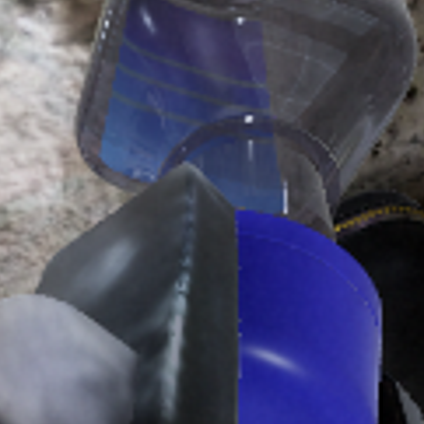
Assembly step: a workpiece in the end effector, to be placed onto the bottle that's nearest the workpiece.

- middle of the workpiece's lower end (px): (251, 304)
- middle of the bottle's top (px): (253, 259)
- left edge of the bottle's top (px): (170, 266)
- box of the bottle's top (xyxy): [170, 196, 337, 312]
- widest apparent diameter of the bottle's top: 167 px
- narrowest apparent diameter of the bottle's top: 116 px
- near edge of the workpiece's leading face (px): (243, 207)
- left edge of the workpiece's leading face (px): (131, 290)
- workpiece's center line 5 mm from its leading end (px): (243, 336)
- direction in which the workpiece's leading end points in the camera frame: [0.23, -0.59, 0.77]
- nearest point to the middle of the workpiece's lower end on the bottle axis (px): (262, 356)
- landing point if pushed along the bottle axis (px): (243, 207)
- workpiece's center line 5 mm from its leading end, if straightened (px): (253, 338)
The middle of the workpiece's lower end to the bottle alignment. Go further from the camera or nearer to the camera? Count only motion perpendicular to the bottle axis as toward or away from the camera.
further
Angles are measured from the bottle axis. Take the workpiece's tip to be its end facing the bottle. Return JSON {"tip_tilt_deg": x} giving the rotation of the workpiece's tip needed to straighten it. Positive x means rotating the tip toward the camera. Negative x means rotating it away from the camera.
{"tip_tilt_deg": 2.2}
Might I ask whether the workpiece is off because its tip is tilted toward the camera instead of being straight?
No
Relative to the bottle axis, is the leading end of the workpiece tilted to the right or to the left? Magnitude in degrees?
13.8 degrees right
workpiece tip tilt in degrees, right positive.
13.8
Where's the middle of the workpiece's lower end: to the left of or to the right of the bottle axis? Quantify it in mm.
0.9 mm left
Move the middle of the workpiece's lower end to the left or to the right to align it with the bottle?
right
